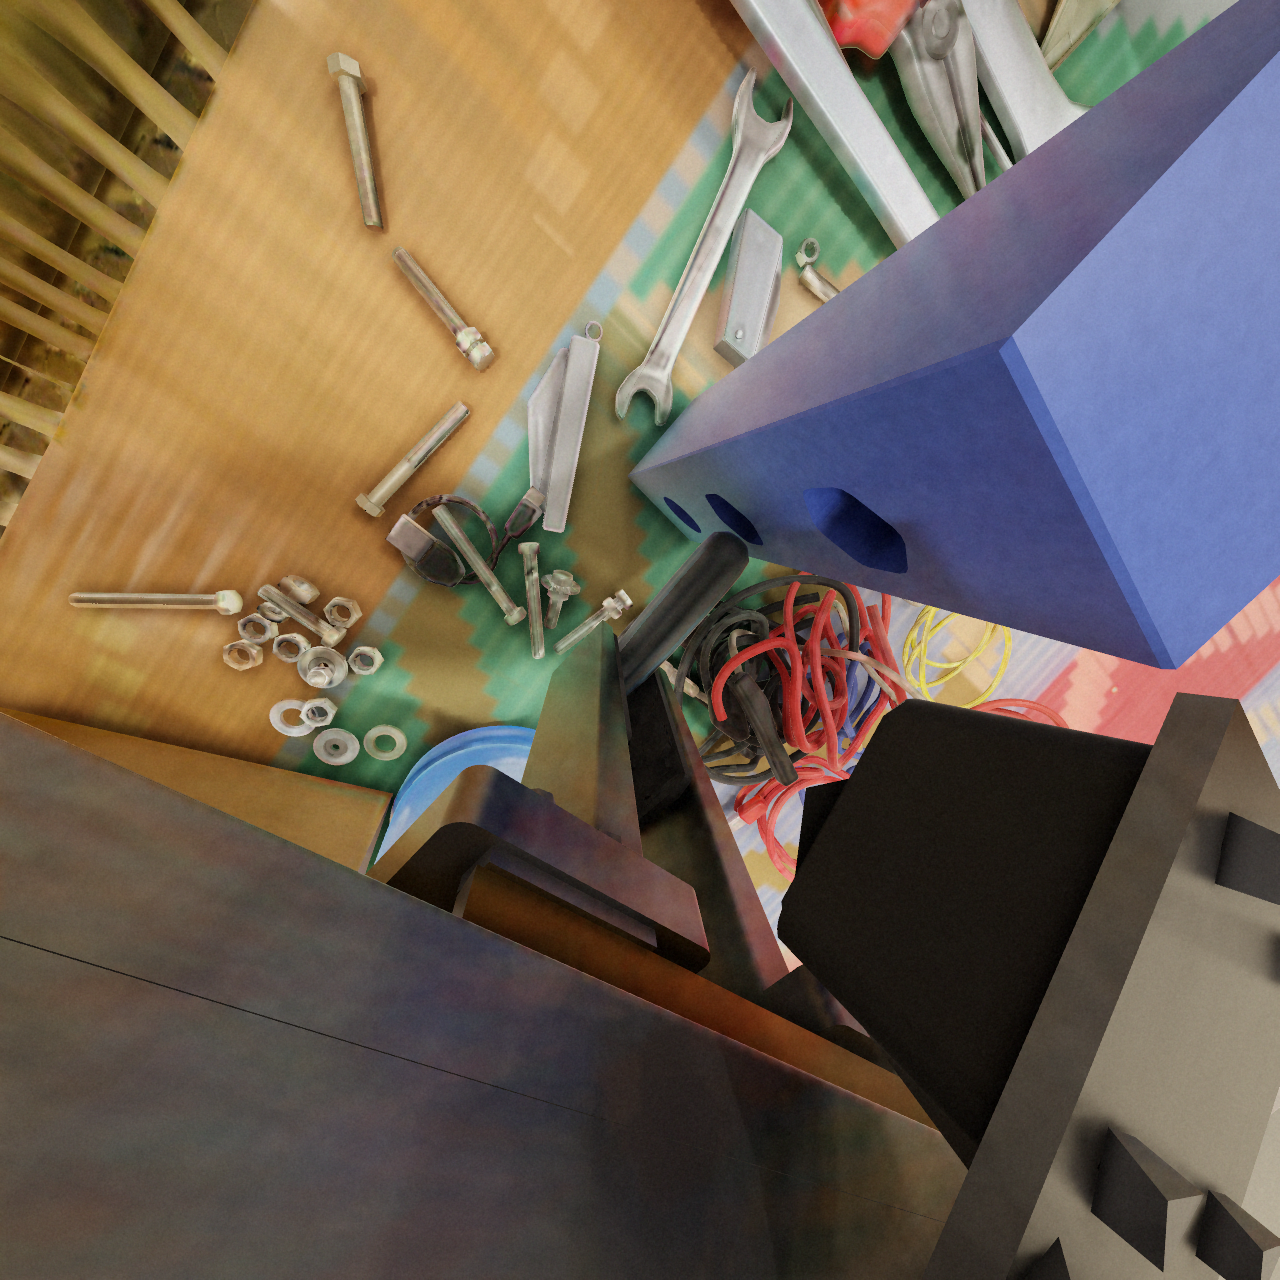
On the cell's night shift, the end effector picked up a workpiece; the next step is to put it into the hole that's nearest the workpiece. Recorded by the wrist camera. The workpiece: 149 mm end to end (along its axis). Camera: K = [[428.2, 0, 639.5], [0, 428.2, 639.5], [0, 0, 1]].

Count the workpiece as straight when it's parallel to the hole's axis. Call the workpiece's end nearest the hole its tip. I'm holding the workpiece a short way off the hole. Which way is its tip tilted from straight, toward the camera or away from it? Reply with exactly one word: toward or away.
away
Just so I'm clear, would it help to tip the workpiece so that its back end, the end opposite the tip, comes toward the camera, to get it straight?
No
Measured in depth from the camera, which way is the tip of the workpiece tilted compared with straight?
Away from the camera
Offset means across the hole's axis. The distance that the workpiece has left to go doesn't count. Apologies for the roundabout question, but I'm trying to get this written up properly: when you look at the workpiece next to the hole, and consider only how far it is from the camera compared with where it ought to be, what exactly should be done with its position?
Move it closer to the camera
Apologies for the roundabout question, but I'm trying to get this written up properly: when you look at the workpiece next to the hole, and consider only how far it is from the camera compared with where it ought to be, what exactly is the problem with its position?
It's too far from the camera
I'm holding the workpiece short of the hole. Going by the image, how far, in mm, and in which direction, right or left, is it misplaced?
4.5 mm, right
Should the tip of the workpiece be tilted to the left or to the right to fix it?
The tip should be tilted to the right.
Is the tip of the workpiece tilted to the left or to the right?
The tip is tilted to the left.
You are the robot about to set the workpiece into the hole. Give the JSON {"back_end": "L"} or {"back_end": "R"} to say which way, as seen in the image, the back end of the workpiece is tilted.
{"back_end": "R"}
